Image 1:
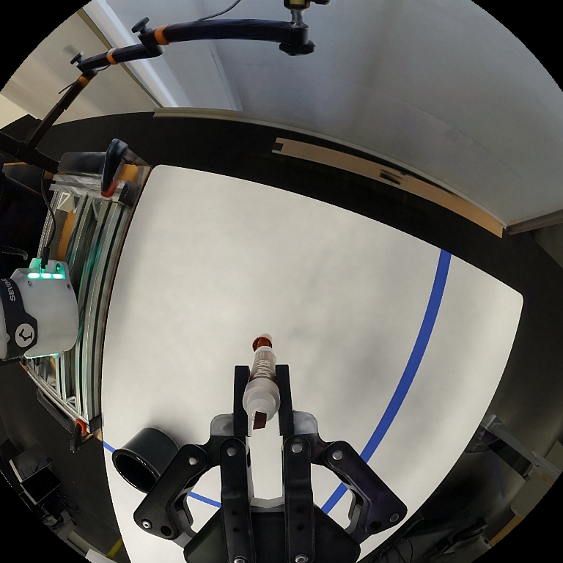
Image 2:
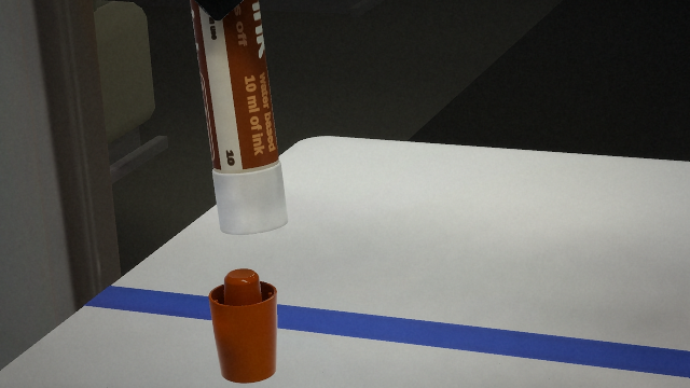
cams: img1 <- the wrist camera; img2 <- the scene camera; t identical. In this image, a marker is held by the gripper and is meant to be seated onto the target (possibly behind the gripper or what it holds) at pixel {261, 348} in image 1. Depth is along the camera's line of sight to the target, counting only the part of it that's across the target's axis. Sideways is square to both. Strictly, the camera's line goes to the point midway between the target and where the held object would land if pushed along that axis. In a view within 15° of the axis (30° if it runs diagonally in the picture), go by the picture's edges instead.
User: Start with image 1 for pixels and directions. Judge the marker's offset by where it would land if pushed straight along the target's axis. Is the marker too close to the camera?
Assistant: No.
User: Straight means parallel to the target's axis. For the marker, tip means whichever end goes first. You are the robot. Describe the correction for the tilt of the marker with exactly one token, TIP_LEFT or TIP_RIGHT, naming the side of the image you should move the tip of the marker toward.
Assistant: TIP_RIGHT
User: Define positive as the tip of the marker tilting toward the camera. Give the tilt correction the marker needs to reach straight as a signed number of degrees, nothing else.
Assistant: 6
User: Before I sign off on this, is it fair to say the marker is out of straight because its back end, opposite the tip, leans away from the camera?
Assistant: No
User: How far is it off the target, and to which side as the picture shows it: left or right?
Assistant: 6 mm to the right
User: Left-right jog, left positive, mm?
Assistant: 6 mm
